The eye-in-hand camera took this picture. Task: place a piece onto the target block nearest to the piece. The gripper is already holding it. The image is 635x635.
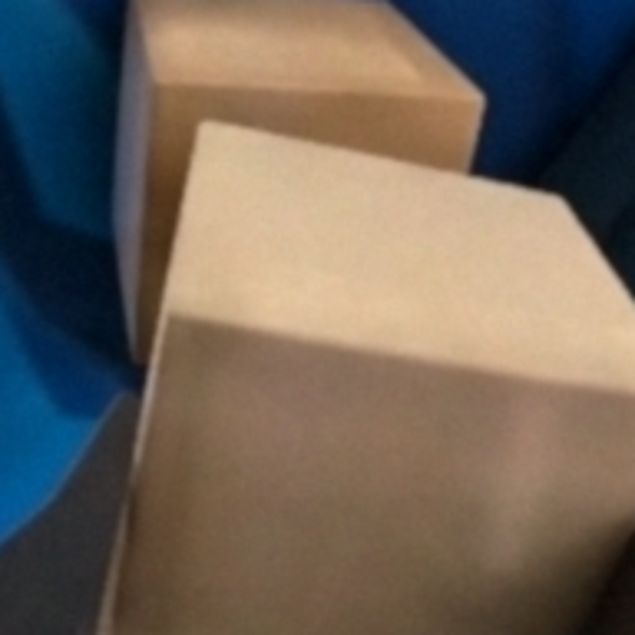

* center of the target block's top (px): x=304, y=236
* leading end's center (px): x=341, y=322
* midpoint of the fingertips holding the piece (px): x=351, y=439
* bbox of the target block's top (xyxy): [131, 77, 488, 367]
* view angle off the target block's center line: 33°
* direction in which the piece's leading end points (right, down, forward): [-0.08, -0.40, 0.91]
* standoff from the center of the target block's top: 22.9 mm
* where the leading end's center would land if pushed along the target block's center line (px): x=309, y=252
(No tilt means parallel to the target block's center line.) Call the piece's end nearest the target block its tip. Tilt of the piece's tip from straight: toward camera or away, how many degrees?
Away, 10°
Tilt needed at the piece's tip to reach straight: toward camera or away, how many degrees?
Toward, 10°
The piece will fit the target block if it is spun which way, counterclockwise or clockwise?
counterclockwise
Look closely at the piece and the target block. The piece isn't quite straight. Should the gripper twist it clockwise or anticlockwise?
anticlockwise
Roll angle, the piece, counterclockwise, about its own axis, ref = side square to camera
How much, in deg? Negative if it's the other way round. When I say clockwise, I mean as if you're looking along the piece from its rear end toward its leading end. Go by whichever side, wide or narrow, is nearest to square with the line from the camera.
-22
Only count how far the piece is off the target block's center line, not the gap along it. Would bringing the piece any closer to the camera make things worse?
No
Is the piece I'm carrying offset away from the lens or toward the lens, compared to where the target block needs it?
It's offset away from the lens.
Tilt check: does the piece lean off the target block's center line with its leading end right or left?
right
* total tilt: 12°
